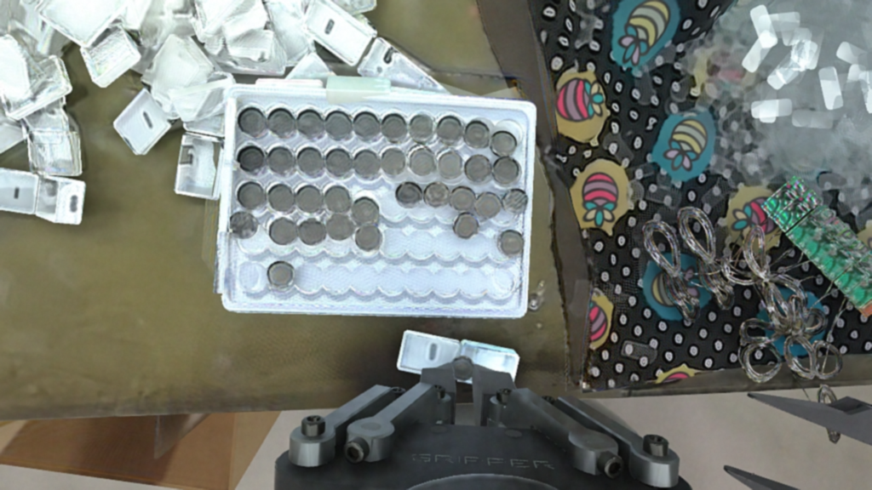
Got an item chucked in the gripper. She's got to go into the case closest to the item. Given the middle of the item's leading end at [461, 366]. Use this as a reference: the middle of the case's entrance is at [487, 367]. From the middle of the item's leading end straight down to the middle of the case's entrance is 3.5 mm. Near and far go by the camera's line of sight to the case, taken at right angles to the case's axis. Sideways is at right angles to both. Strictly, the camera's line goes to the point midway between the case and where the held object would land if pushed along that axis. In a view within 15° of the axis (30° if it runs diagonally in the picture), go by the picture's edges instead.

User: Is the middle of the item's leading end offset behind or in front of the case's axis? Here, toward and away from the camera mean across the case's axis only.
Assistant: In front
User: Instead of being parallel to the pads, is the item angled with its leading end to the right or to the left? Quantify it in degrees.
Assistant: Unclear from this view: somewhere between 23.0° left and 12.0° right. I'd look again from closer, or from another side.
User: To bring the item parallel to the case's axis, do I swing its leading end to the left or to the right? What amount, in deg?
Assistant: Hard to tell from this view: probably between 26.0° left and 2.0° right. A closer look or another angle would help.
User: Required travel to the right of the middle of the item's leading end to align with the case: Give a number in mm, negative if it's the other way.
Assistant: 10
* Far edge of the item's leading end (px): [467, 378]
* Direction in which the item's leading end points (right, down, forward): [0.02, -0.08, 1.00]
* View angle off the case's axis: 19.3°
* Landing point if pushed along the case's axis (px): [461, 364]
